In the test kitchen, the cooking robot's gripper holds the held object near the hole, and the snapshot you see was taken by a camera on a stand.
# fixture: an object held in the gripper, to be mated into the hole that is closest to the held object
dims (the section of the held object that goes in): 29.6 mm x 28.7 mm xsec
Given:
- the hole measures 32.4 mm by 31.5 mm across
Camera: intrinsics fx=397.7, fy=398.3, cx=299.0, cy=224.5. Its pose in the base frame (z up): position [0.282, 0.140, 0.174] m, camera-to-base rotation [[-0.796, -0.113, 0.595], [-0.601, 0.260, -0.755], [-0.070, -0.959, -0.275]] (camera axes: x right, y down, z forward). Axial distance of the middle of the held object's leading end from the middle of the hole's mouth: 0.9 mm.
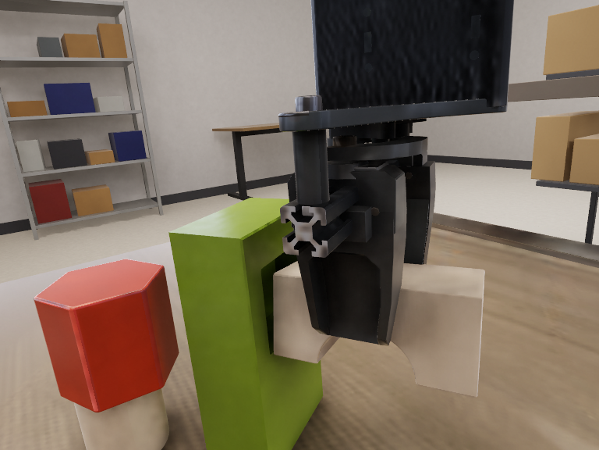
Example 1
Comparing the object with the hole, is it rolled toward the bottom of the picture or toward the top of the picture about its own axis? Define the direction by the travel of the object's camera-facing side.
up
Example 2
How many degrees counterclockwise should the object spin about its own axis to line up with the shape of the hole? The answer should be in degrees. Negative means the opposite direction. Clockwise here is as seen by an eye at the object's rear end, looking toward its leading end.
8
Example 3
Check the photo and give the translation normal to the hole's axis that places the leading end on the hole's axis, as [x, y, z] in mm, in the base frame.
[-0.1, 0.6, 3.4]
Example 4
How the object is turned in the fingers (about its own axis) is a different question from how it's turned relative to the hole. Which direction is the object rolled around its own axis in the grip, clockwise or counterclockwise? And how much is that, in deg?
clockwise, 7°
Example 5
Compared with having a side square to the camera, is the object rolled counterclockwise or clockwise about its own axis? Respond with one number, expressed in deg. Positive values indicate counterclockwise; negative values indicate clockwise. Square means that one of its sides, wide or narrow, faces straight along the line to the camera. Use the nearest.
22
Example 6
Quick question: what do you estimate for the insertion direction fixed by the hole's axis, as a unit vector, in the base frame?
[0.98, 0.19, 0.00]
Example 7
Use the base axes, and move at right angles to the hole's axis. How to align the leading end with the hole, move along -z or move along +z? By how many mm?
+z, 3 mm
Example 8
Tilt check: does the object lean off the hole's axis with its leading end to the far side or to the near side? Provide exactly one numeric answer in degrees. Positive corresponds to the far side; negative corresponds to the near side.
0
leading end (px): [291, 300]
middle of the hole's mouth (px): [288, 292]
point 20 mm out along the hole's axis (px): [340, 300]
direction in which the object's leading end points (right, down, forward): [-0.90, -0.05, 0.43]
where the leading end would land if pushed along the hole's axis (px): [289, 300]
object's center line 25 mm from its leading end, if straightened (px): [357, 311]
